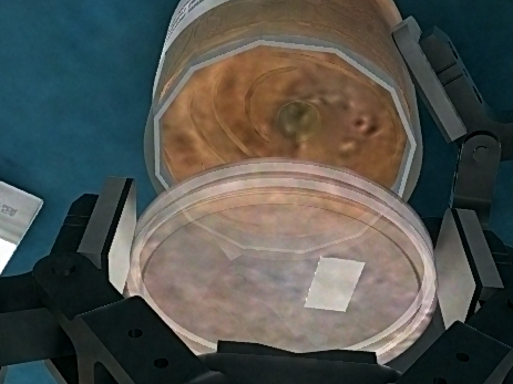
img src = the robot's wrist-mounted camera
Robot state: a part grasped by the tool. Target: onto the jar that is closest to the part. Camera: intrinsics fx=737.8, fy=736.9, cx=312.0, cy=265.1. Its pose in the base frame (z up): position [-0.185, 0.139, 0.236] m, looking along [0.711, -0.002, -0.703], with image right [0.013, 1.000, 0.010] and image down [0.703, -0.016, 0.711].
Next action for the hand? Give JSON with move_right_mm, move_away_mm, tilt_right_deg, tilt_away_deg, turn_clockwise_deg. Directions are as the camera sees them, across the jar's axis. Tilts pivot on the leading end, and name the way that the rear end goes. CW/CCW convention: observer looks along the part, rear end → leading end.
{"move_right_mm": -0.6, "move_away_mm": -16.2, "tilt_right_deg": 1, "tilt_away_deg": -4, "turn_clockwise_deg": 0}
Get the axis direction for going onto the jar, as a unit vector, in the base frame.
[0.00, 0.00, -1.00]
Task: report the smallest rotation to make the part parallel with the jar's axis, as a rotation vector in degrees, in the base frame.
[-1, -4, 0]
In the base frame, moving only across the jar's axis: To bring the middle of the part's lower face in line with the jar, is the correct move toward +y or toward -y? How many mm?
+y, 0.4 mm
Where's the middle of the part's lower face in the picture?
(282, 272)
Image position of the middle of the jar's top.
(283, 160)
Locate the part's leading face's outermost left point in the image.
(130, 267)
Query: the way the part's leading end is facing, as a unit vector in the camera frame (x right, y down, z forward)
[0.00, -0.76, 0.66]
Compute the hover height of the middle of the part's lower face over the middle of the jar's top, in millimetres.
31.5 mm
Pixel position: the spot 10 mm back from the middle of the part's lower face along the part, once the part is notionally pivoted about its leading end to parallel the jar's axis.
(281, 298)
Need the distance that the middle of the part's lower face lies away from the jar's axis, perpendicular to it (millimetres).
16.2 mm
